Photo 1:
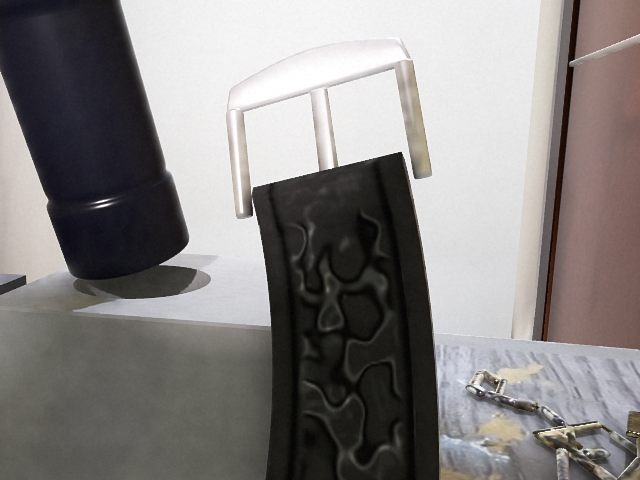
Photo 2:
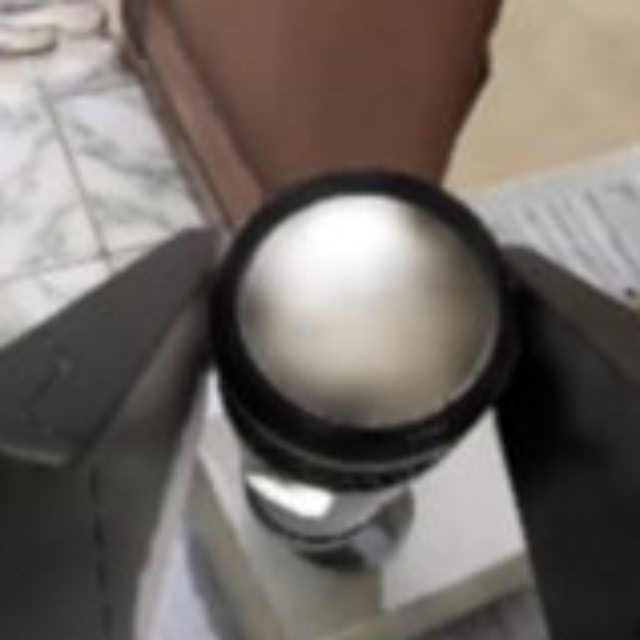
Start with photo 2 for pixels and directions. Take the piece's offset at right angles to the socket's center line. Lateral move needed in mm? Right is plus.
6.8 mm
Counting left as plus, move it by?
-6.8 mm
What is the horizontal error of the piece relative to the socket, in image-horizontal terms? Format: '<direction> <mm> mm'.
left 6.8 mm
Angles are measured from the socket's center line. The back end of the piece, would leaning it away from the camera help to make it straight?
Yes
